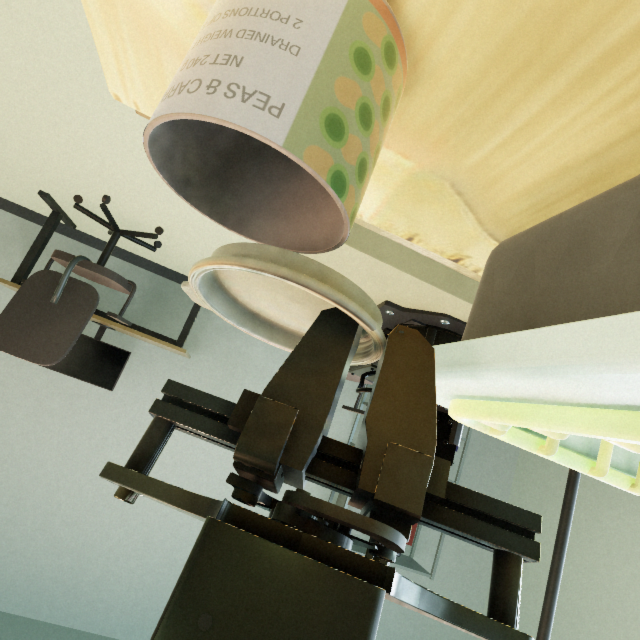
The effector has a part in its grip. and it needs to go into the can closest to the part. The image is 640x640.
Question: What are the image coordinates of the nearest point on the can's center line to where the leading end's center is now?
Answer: (223, 253)

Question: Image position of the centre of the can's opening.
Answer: (248, 199)

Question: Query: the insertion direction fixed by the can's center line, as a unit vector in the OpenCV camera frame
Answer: [0.34, -0.91, 0.24]

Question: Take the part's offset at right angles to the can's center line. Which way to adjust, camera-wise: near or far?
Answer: Near.

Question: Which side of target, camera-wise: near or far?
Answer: Far.

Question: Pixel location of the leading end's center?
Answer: (295, 297)

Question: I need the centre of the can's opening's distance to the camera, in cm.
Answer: 12.5 cm

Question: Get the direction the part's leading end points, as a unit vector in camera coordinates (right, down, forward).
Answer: [0.33, -0.87, 0.35]

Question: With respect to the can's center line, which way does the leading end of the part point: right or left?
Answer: Right

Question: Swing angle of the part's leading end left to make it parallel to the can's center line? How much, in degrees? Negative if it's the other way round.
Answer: 2

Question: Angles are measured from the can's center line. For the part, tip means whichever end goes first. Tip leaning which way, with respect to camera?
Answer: Away from the camera.

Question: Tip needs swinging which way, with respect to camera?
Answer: Toward the camera.

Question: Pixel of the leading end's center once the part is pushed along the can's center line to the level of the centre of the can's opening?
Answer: (314, 248)

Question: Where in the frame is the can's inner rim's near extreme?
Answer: (259, 140)
